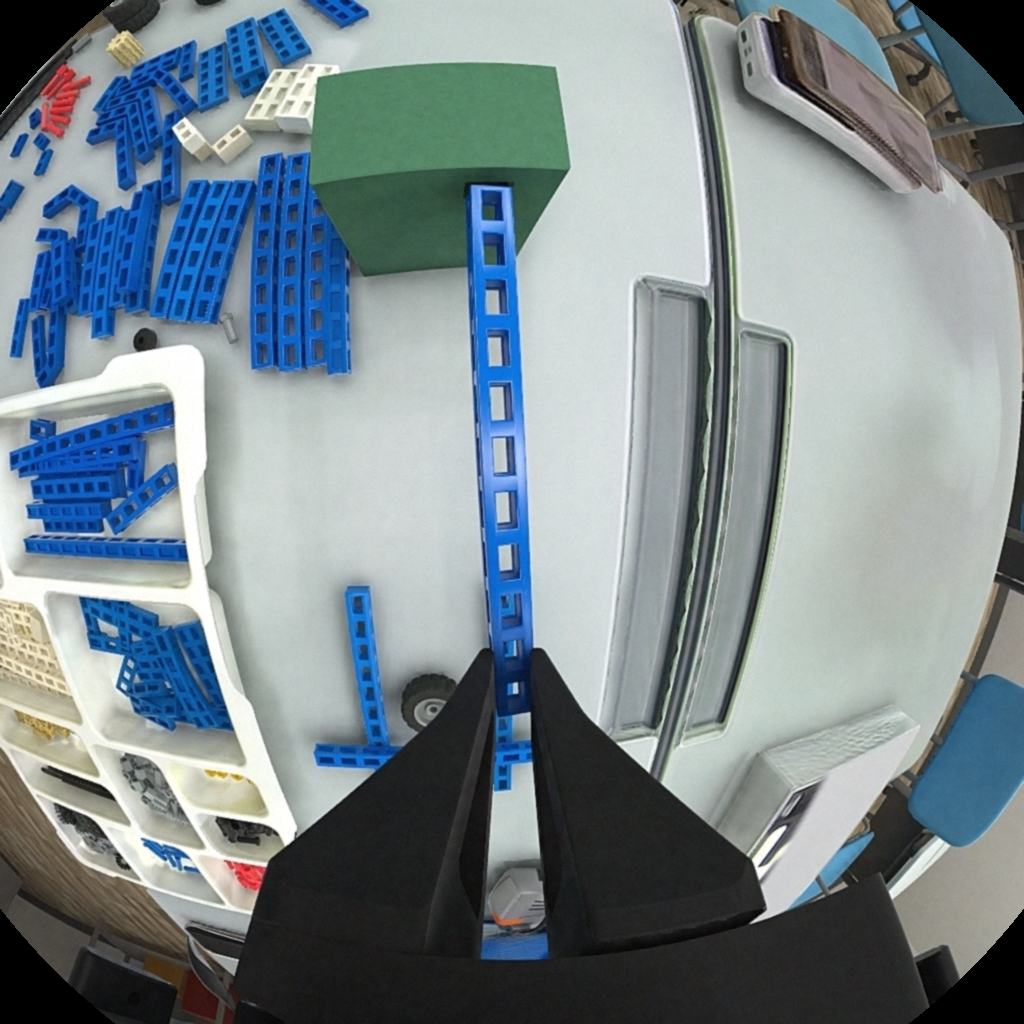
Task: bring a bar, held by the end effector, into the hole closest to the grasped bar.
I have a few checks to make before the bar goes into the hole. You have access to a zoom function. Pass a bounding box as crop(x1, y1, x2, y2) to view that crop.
crop(360, 110, 610, 360)
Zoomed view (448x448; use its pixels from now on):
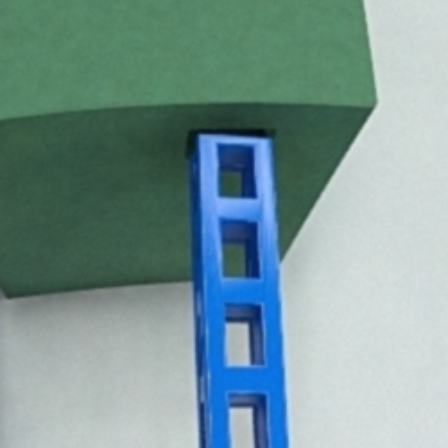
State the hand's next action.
Swing the bar's rear end 4.9 deg farther from the camera, pivoting on its leading end. Roll it 4.3 deg counterclockwise, as seen from its rear end. Shift the bar 6.2 mm farther from the camera. Then slide it straight in.
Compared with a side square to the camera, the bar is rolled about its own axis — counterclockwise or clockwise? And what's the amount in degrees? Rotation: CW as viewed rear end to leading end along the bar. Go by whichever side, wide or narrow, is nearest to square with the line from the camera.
Clockwise, 11.8 deg
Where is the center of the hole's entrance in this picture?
(229, 144)
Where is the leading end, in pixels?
(229, 148)
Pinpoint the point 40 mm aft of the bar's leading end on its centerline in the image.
(242, 427)
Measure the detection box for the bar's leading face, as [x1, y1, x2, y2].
[188, 132, 272, 164]
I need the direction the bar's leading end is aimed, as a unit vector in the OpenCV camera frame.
[-0.05, -0.98, -0.17]
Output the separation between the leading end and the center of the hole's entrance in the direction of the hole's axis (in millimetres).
3.9 mm
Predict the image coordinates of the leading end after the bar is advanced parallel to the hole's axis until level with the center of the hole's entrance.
(227, 124)
